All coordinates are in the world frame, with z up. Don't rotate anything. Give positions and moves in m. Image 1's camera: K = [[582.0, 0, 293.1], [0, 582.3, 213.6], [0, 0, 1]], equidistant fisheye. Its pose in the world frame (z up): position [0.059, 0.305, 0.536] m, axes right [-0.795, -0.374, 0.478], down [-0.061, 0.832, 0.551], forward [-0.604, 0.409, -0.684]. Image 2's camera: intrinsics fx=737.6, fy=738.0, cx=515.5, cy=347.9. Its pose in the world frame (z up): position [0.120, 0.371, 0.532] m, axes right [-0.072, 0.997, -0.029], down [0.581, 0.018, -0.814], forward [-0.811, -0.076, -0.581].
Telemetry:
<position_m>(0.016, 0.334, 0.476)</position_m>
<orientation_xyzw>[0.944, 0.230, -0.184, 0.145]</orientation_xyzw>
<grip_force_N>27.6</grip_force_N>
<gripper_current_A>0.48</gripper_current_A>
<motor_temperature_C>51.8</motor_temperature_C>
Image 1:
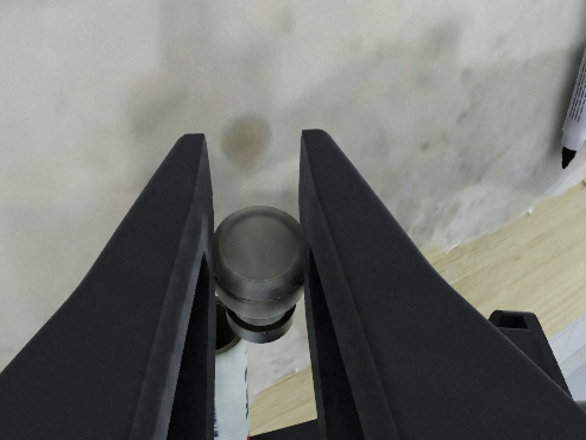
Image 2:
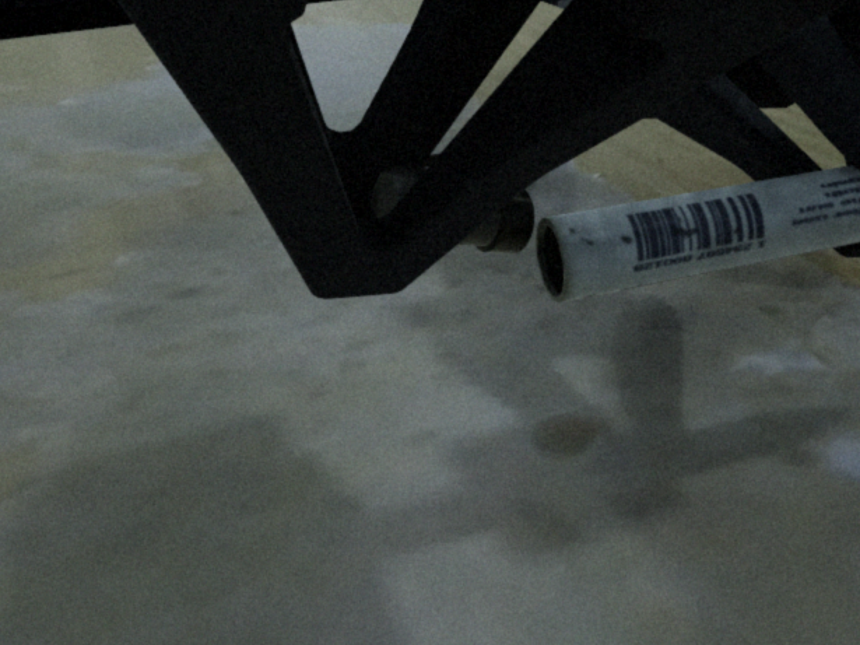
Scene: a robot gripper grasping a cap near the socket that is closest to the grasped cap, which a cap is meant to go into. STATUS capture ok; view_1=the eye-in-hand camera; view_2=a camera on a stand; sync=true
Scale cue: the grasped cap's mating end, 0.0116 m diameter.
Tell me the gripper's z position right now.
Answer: 0.476
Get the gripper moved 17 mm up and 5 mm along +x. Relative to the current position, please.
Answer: (0.005, 0.000, 0.017)
